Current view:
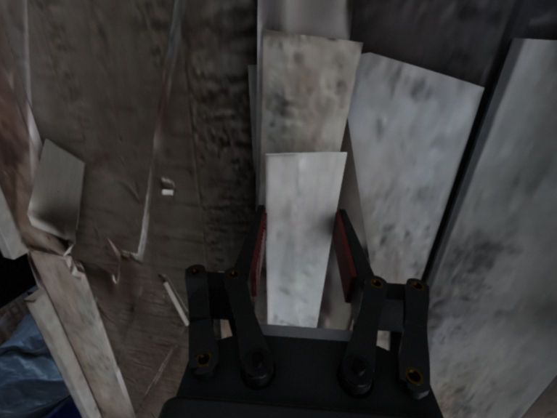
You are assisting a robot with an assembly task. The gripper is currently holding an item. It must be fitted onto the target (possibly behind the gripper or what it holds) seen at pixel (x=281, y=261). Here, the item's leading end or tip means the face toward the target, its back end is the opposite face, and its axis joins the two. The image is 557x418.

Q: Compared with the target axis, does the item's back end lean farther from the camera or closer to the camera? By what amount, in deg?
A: Farther, 2°
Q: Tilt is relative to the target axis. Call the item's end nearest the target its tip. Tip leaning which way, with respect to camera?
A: Toward the camera.
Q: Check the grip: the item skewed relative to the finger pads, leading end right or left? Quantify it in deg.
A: Hard to tell from this view: somewhere between 35° left and 20° right. A closer look or another angle would help.
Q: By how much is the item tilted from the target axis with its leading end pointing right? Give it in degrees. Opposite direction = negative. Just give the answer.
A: -14
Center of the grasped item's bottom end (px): (296, 276)
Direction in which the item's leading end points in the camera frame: [-0.05, -0.48, 0.87]
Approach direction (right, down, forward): [0.18, -0.41, 0.89]
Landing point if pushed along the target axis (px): (298, 263)
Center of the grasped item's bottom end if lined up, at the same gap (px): (278, 273)
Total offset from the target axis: 16 mm
